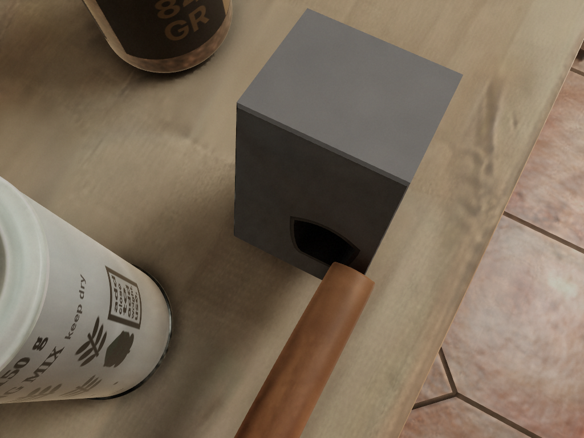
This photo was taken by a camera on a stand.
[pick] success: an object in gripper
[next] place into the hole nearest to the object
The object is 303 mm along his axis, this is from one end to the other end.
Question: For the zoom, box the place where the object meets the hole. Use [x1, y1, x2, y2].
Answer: [260, 160, 530, 430]
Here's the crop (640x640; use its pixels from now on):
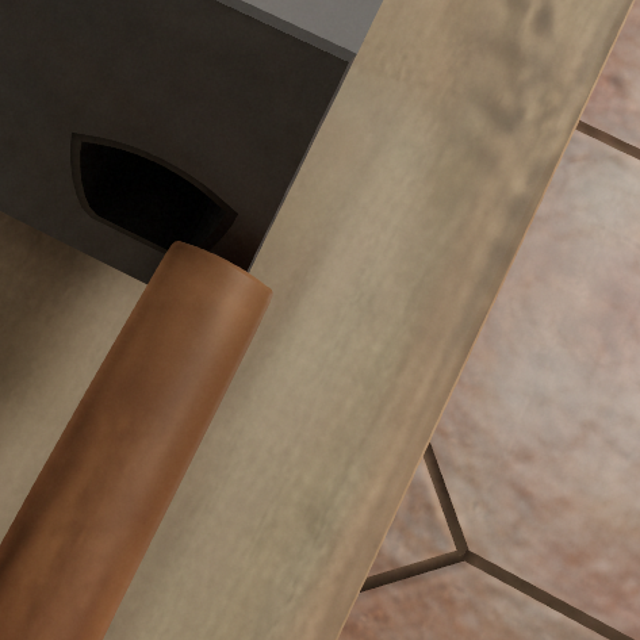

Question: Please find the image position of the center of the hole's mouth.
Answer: [145, 200]

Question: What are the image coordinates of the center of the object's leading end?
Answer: [221, 273]

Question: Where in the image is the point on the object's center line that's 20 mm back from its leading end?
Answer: [138, 429]

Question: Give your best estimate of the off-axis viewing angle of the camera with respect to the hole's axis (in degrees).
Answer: 62.1°

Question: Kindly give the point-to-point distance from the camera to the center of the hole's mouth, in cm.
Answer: 16.0 cm

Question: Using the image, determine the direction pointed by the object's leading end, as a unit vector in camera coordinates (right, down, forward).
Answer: [0.48, -0.82, 0.30]

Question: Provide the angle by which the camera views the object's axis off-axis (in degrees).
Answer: 74.6°

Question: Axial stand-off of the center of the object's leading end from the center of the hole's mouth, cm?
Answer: 0.29 cm

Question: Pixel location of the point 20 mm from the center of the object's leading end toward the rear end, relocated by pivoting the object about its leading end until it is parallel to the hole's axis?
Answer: [146, 423]

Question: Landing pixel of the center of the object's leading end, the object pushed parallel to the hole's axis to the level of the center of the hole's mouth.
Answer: [231, 253]

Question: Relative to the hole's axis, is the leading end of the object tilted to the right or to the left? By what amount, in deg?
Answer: right, 1.0°

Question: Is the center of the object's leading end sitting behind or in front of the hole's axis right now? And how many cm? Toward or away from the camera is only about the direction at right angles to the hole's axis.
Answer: behind, 0.16 cm

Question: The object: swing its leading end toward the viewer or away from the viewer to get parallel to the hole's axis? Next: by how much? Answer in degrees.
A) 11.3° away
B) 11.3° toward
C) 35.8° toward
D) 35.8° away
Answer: A
